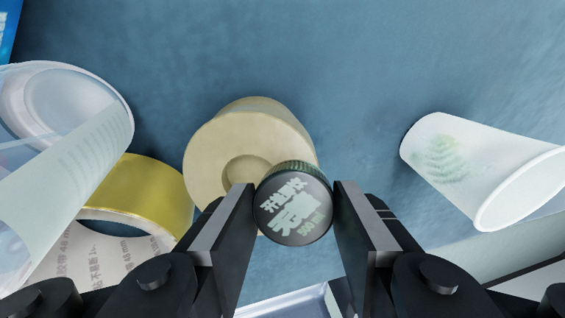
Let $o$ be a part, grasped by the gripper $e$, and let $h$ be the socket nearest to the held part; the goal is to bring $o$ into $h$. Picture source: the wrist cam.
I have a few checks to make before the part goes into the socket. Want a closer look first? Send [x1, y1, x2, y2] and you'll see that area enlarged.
[160, 48, 430, 318]
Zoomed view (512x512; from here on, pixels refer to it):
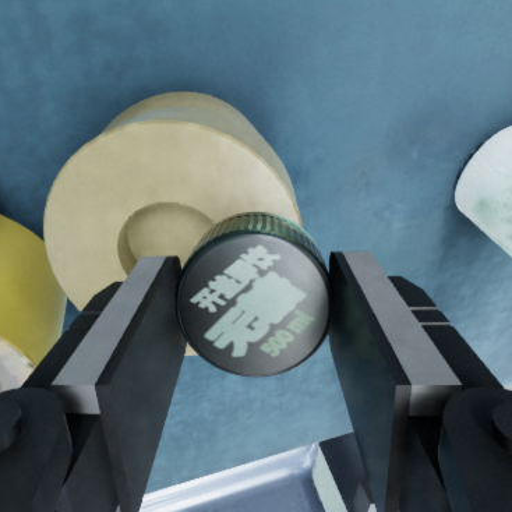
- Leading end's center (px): (256, 277)
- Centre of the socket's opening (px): (172, 253)
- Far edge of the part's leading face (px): (239, 336)
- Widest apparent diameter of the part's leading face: 136 px
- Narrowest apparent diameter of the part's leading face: 127 px
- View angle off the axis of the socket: 31°
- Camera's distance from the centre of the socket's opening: 11.4 cm
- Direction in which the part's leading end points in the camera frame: [0.07, -0.21, 0.98]
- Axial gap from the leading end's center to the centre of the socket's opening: 22.8 mm
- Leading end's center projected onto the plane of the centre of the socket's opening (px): (256, 233)

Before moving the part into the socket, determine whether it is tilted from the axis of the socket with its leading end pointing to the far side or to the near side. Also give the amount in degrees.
Far side, 10°

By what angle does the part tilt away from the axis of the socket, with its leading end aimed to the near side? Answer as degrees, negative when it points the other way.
-10

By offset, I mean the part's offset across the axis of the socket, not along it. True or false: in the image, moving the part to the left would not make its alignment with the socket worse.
True

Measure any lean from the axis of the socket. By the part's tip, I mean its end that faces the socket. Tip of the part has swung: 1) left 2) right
2

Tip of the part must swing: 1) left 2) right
1

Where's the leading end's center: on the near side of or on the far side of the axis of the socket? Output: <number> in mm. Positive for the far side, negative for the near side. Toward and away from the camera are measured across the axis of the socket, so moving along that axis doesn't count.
-12.5
